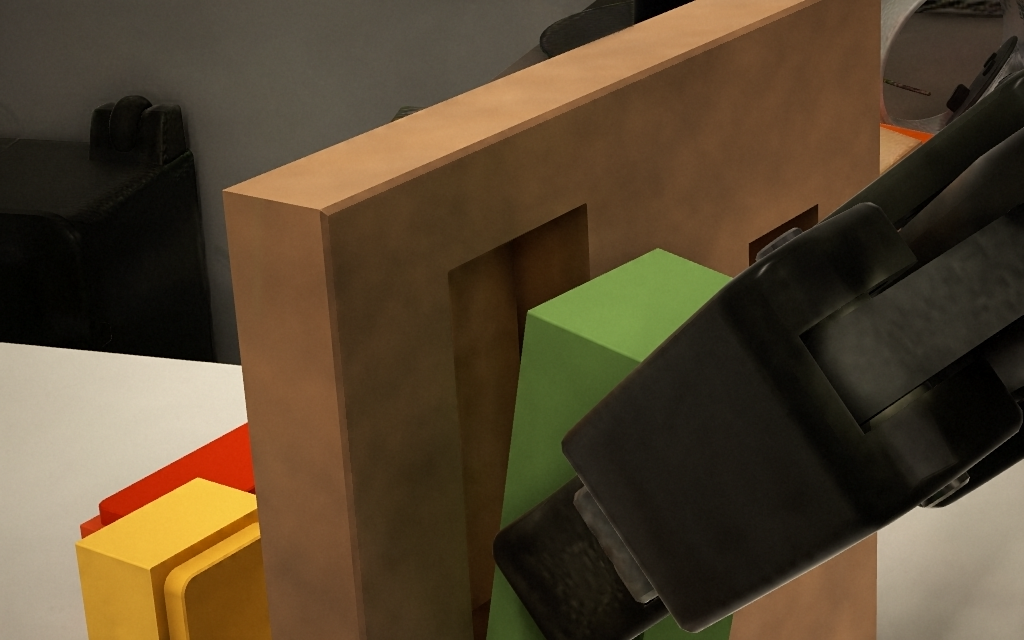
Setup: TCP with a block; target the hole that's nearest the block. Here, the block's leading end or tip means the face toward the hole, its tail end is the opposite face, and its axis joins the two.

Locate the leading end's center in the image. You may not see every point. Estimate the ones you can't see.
[567, 475]

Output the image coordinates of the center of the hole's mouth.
[532, 443]

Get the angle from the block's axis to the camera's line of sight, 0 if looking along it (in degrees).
62.6 degrees

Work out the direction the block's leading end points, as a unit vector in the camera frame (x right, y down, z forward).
[-0.79, -0.35, 0.51]

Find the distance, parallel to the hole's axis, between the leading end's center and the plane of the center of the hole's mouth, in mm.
8.0 mm

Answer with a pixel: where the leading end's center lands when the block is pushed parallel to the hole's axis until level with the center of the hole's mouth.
[523, 463]

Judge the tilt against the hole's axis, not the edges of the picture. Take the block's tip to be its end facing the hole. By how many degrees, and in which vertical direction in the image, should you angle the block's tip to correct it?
9.2° down

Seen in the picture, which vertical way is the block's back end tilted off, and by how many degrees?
Down, 9.2°

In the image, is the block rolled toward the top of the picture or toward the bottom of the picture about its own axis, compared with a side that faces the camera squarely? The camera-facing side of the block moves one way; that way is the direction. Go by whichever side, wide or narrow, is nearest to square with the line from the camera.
down

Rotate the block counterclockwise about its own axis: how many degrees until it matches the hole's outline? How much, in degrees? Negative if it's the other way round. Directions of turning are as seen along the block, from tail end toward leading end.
1.9

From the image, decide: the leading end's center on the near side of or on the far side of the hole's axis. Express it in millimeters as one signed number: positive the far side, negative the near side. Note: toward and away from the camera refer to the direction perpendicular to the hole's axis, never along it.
-0.9

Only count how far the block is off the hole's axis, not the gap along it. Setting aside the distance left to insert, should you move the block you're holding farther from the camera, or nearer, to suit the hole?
Farther

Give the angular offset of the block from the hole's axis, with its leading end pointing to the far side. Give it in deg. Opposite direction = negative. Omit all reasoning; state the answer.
-4.8

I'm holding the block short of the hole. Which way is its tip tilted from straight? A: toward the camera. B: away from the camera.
A
